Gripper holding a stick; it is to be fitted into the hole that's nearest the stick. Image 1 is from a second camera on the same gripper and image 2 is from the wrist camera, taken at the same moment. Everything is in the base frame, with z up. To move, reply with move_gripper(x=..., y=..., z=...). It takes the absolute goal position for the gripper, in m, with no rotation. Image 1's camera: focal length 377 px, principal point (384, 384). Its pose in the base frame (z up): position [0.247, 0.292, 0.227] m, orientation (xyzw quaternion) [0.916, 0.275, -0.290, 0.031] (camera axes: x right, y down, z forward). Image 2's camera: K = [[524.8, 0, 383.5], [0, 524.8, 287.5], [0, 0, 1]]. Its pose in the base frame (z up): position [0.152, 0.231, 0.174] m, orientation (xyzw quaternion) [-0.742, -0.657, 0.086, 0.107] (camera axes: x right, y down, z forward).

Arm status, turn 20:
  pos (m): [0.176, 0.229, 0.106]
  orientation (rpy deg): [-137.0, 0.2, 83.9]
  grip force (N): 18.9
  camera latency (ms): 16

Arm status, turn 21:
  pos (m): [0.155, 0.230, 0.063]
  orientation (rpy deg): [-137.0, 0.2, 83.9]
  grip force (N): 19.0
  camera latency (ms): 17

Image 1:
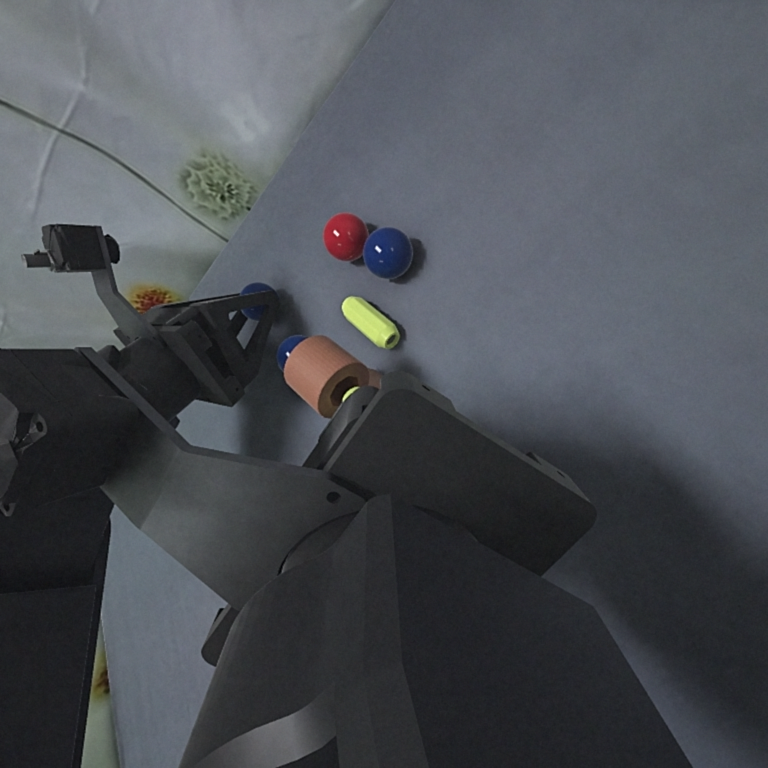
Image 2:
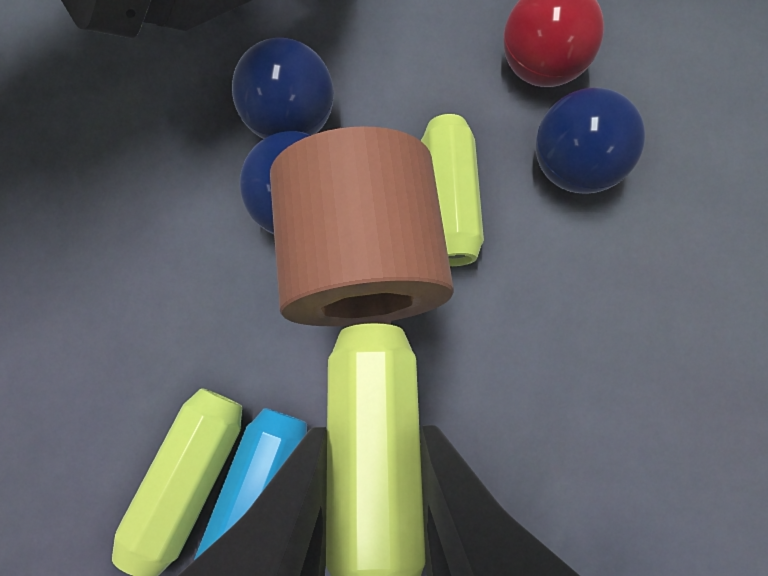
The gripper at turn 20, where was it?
[0.176, 0.229, 0.106]
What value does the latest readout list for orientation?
[-137.0, 0.2, 83.9]
